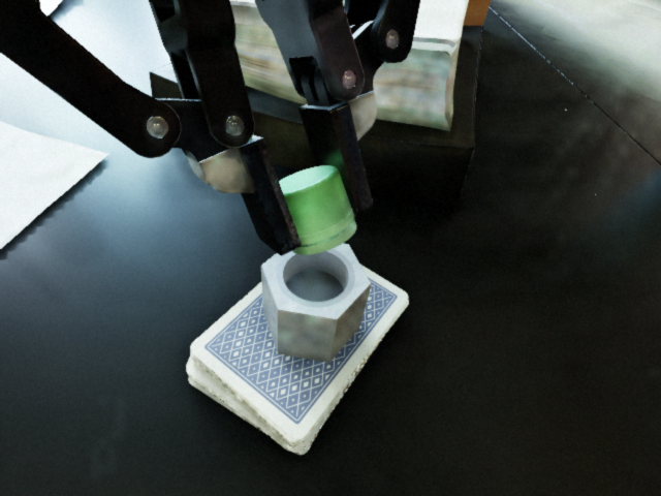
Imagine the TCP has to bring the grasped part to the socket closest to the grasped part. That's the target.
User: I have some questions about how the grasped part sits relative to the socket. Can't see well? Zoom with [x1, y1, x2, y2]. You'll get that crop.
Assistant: [210, 140, 420, 350]
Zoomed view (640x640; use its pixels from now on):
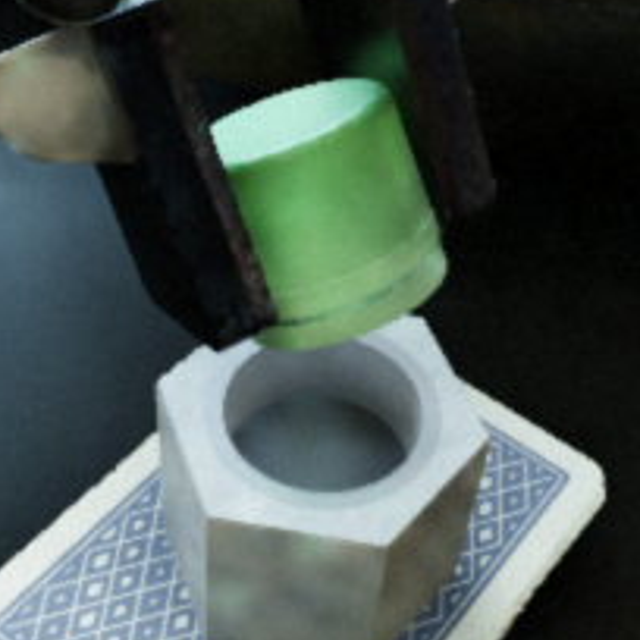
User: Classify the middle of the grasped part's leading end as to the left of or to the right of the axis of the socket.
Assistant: Right
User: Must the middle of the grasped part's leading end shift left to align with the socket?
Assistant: Yes
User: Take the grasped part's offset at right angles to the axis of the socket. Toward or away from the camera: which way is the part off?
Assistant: Toward the camera
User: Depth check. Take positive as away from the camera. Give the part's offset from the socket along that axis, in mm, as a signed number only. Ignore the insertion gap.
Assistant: -2
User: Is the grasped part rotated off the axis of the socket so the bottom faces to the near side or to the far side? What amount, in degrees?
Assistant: Near side, 21.7°
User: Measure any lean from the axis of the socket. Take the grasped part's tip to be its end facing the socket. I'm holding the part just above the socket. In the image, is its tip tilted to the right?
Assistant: Yes
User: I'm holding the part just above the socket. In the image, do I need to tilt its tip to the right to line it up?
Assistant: No
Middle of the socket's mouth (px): [323, 409]
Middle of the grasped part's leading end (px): [345, 295]
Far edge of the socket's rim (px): [331, 334]
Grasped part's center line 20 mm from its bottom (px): [287, 140]
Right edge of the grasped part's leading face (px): [447, 266]
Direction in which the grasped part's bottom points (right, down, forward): [0.32, 0.85, 0.41]
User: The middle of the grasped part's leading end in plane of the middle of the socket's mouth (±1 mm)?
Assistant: No
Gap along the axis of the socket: 2.4 cm
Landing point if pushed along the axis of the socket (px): [331, 420]
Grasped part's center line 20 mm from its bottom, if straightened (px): [360, 167]
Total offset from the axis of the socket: 0.2 cm
